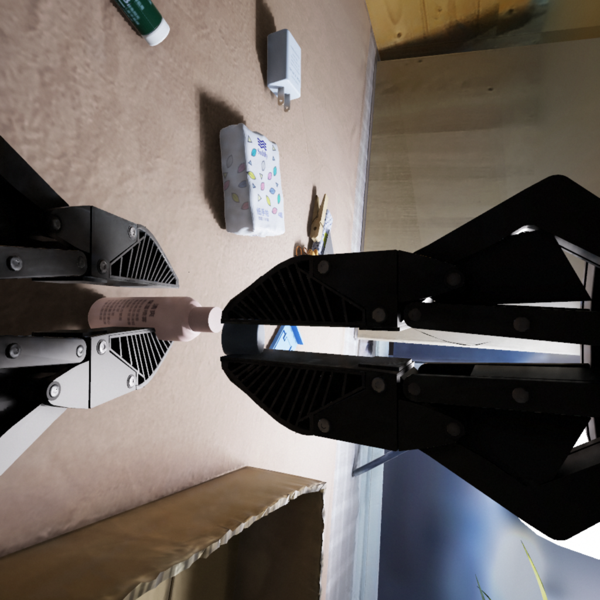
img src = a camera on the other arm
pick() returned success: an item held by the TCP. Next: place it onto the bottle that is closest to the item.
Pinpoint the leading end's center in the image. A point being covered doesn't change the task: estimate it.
[226, 337]
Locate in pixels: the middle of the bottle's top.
[216, 319]
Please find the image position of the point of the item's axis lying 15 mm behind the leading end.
[261, 337]
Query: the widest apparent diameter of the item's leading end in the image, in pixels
36 px
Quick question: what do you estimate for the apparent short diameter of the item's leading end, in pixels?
12 px
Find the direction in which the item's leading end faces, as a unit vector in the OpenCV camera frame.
[-0.99, 0.01, 0.13]
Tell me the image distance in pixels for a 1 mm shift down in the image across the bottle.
2.3
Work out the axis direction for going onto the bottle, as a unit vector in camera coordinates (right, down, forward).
[-0.91, 0.00, 0.42]
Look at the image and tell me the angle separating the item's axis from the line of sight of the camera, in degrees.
71°
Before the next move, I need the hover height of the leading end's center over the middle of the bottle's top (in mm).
8 mm
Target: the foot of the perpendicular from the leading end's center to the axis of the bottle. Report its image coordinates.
[232, 320]
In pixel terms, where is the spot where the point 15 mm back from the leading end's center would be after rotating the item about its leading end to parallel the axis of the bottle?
[257, 338]
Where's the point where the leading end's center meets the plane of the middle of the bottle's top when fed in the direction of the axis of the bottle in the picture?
[210, 336]
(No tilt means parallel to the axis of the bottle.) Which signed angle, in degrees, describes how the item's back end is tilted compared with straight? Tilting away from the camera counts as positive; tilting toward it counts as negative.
+17°
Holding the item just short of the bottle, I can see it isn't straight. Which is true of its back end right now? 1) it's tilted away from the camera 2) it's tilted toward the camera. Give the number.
1
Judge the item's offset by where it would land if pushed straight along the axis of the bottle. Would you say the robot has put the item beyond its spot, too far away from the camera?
No
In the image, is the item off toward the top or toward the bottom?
Bottom
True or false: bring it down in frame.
False
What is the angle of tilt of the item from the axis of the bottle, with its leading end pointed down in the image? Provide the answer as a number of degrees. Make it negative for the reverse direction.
2
